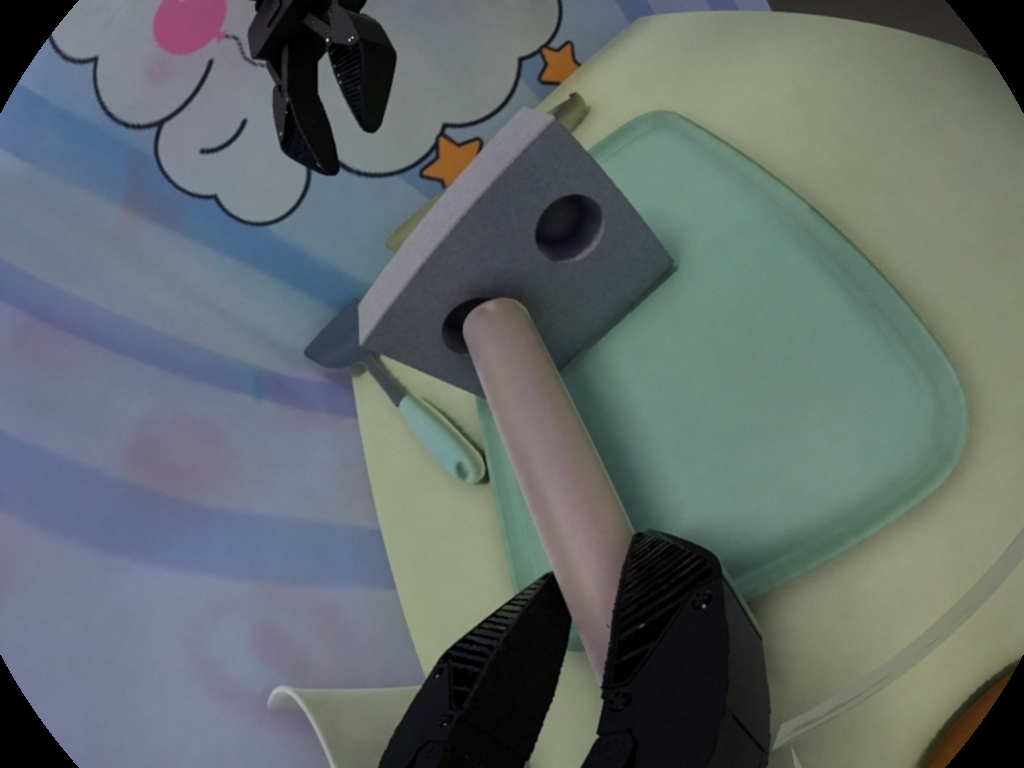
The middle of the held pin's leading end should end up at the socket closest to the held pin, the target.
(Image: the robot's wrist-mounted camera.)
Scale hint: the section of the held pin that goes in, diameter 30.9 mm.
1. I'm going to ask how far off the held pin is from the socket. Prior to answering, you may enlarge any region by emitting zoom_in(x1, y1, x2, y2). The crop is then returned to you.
zoom_in(310, 180, 670, 540)
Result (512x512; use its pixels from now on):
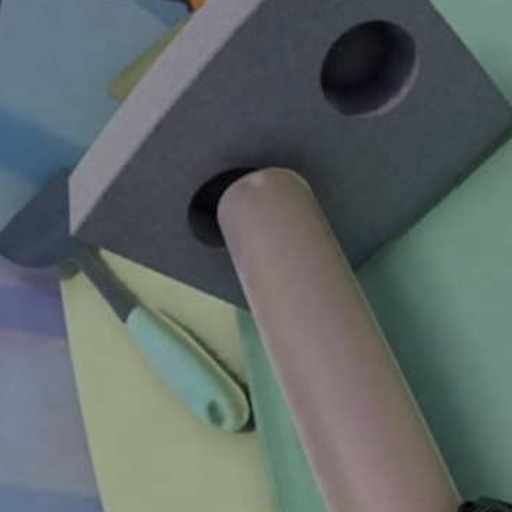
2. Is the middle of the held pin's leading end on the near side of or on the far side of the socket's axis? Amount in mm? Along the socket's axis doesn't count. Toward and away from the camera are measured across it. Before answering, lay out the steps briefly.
Leading end at [261, 199], socket at [238, 211]
Gap along the axis ≈ 4.0 mm
Pushed straight in, it lands at [258, 192]
Its miss has a component of 8.6 px to the near side
Scale that way ≈ 2.4 px/mm
Offset = 8.6 / 2.4 = 3.6 mm
Answer: Near side, 3.6 mm
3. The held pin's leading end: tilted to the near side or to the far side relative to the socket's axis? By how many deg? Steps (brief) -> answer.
Leading end at [261, 199]
50 mm back along its center line: [319, 332]
If it were straight, that would be at [317, 311]
The difference has a component of 22.8 px to the far side
At about 2.3 px/mm, that's 22.8 / 2.3 = 9.9 mm
Its rear end leans asin(9.9 / 50) = 11° that way, so its leading end points to the near side
Answer: Near side, 11°
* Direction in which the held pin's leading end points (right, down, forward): [-0.33, -0.80, 0.50]
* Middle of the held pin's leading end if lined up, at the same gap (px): [241, 218]
